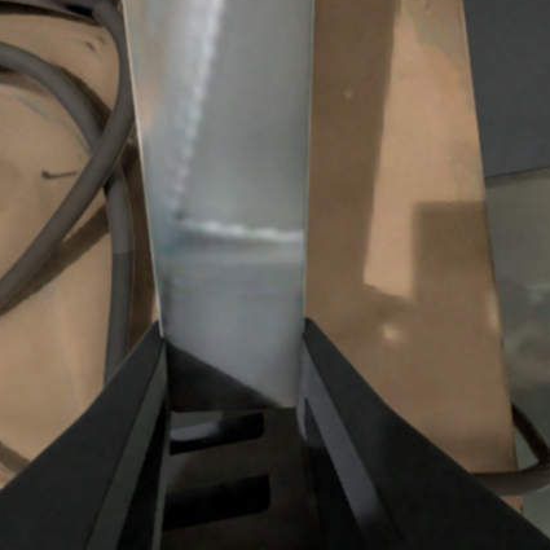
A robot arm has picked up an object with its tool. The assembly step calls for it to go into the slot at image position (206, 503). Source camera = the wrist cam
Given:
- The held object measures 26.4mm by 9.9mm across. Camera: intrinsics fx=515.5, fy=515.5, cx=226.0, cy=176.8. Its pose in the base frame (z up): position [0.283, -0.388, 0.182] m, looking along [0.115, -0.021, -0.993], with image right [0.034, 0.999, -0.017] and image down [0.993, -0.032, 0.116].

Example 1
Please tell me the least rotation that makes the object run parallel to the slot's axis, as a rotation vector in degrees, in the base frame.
[3, -17, 10]

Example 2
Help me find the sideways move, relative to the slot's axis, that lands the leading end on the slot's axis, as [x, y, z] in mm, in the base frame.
[2.1, -11.0, 0.0]

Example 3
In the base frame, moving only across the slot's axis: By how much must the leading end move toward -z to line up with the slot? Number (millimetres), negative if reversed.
0.0

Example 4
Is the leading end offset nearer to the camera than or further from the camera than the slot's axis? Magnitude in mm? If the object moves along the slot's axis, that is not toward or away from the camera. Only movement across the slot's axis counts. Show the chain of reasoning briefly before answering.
Leading end at [234, 390], slot at [206, 503]
Gap along the axis ≈ 23.1 mm
Pushed straight in, it lands at [259, 493]
Its miss has a component of 6.9 px nearer to the camera
Scale that way ≈ 3.41 px/mm
Offset = 6.9 / 3.41 = 2.0 mm
Final answer: Nearer, 2.0 mm

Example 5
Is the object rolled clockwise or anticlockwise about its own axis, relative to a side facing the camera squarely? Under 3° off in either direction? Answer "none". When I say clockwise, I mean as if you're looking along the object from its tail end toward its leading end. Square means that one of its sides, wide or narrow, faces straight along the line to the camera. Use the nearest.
none

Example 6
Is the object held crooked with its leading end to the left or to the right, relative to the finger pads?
Right

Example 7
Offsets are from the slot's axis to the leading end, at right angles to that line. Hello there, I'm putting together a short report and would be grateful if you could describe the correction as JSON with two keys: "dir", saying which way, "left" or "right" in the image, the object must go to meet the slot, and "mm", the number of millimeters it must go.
{"dir": "left", "mm": 11.0}

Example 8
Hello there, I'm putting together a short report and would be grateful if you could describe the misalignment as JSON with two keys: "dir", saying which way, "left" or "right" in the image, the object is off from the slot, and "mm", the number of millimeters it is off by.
{"dir": "right", "mm": 11.0}

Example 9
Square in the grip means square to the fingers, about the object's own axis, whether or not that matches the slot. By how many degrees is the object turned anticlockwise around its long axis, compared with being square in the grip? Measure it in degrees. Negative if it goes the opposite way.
1

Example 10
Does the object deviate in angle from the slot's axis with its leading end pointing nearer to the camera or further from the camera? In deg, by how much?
Further, 19°

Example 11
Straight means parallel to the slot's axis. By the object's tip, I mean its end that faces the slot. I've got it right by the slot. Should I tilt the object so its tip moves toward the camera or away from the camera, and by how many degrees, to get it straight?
Tip toward the camera, 19°
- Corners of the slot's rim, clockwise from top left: [148, 497], [268, 473], [271, 510], [139, 536]
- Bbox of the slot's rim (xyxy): [139, 473, 271, 536]
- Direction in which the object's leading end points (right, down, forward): [0.04, 0.91, 0.41]
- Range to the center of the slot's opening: 12.7 cm
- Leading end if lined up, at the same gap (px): [181, 401]
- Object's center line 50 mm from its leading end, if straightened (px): [178, 149]
